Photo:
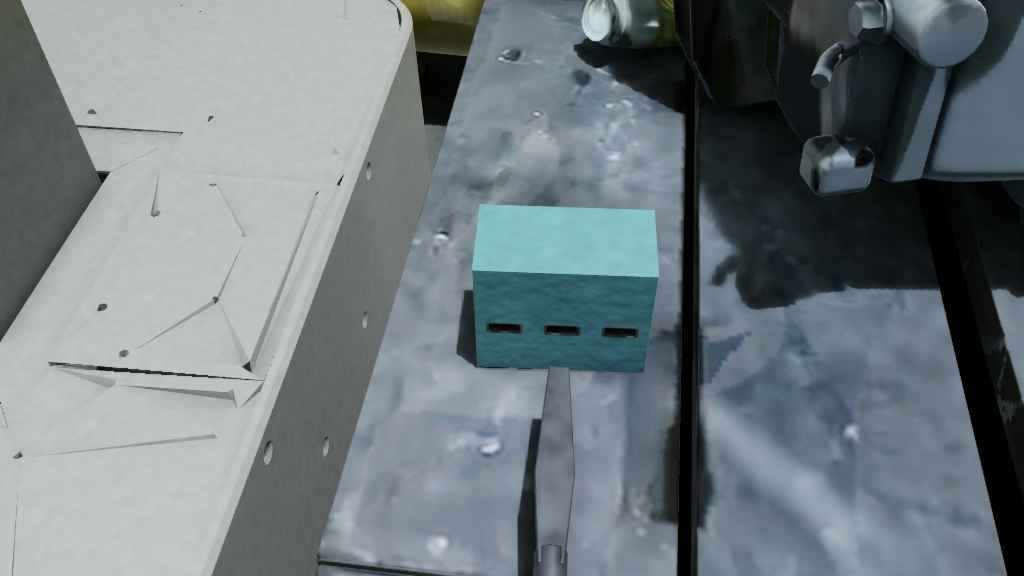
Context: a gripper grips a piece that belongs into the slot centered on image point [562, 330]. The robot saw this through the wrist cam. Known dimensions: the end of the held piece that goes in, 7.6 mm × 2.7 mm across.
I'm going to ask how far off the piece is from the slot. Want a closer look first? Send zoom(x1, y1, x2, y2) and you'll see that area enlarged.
zoom(440, 240, 660, 460)
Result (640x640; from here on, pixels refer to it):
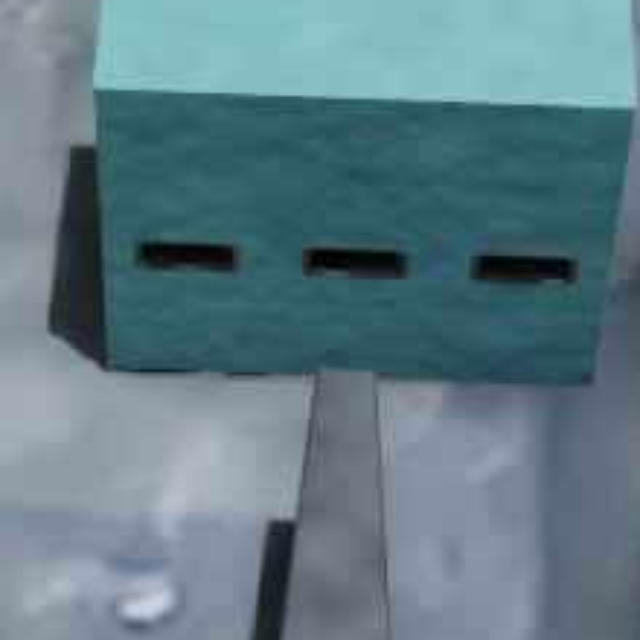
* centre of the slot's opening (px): [355, 263]
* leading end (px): [346, 371]
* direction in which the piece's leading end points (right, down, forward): [0.07, -0.74, 0.67]
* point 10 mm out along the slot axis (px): [352, 349]
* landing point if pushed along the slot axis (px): [351, 200]
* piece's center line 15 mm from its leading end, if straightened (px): [342, 518]
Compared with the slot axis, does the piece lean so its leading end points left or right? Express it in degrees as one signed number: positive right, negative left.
1
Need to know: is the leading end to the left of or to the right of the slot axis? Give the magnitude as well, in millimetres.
left, 0.5 mm
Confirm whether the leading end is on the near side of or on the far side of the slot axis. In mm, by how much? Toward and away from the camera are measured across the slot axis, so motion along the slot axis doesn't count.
near side, 8.6 mm
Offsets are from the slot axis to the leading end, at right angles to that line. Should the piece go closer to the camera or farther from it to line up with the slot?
Farther
